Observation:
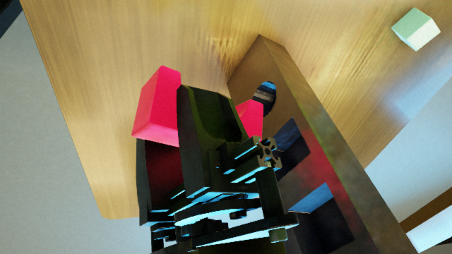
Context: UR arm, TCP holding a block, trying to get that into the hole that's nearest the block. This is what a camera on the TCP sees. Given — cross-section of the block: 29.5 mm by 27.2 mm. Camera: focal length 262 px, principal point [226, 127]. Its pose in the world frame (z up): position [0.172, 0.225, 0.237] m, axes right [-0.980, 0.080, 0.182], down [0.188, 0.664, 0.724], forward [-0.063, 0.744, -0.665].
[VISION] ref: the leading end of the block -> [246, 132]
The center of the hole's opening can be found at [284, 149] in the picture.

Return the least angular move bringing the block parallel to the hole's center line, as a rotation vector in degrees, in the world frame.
[0, 0, 2]

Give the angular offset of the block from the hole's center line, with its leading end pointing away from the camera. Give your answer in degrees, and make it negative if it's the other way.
1

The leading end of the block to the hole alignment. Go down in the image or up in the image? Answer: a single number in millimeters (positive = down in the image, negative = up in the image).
3.7

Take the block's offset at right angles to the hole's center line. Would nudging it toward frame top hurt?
Yes

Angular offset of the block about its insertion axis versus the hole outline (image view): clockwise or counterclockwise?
clockwise

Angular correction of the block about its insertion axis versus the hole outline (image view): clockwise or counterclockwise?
counterclockwise

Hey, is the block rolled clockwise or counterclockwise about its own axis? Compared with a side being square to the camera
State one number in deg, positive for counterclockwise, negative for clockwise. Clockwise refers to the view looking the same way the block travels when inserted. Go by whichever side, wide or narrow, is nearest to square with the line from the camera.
21

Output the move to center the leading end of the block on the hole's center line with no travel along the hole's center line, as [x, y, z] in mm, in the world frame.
[2.2, 3.1, 1.3]

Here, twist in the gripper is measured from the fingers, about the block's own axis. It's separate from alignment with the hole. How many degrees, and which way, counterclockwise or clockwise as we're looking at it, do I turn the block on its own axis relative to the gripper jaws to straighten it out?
15 degrees counterclockwise
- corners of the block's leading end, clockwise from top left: [233, 117], [264, 103], [261, 152], [229, 159]
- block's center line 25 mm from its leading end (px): [208, 121]
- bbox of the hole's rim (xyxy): [263, 116, 310, 182]
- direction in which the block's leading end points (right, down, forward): [0.83, 0.25, 0.50]

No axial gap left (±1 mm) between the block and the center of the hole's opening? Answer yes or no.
no
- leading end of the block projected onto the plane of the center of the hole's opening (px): [287, 144]
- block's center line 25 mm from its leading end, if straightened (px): [207, 122]
